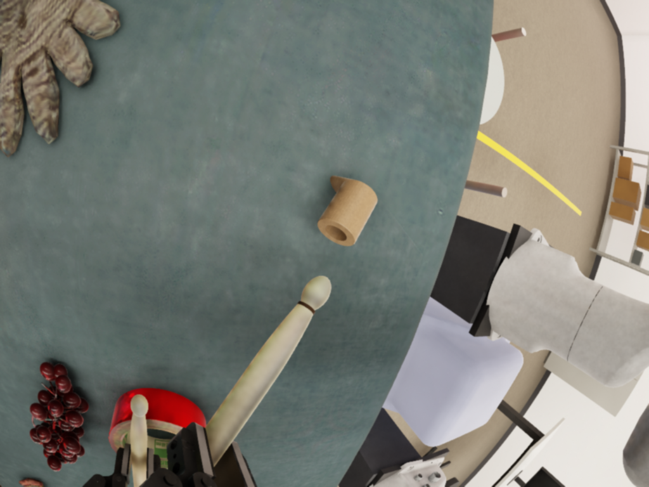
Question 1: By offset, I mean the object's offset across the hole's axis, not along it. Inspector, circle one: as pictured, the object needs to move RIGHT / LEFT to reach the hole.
Left
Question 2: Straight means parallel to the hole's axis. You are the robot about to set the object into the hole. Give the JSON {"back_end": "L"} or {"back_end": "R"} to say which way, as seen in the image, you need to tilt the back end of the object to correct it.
{"back_end": "R"}
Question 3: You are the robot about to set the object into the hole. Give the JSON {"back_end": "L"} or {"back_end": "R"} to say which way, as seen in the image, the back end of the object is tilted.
{"back_end": "L"}
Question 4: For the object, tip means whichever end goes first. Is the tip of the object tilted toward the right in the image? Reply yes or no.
yes
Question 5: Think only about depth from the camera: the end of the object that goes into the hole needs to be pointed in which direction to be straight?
Toward the camera
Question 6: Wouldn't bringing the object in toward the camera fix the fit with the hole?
No
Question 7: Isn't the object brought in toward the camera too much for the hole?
Yes
